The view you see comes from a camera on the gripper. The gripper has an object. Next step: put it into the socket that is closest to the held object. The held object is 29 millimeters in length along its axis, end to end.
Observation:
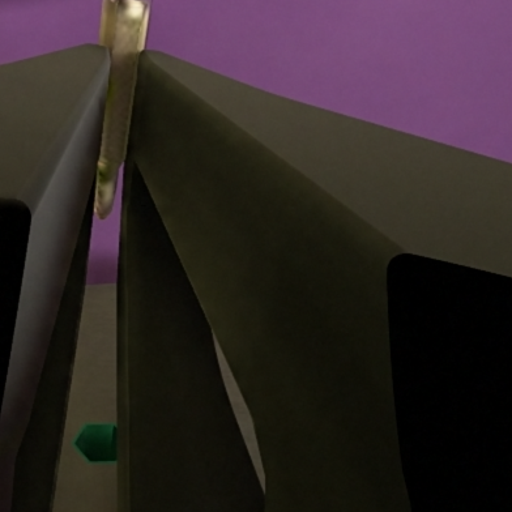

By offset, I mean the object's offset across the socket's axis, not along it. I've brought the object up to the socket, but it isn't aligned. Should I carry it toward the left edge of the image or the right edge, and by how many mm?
The right edge, 2.8 mm
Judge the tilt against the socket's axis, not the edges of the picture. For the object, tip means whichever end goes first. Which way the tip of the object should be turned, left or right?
It should be turned to the right.
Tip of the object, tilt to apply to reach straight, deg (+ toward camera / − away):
13°
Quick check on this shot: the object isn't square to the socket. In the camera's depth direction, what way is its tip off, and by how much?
Away from the camera, 13°
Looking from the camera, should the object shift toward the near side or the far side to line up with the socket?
Far side
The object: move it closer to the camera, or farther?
Farther
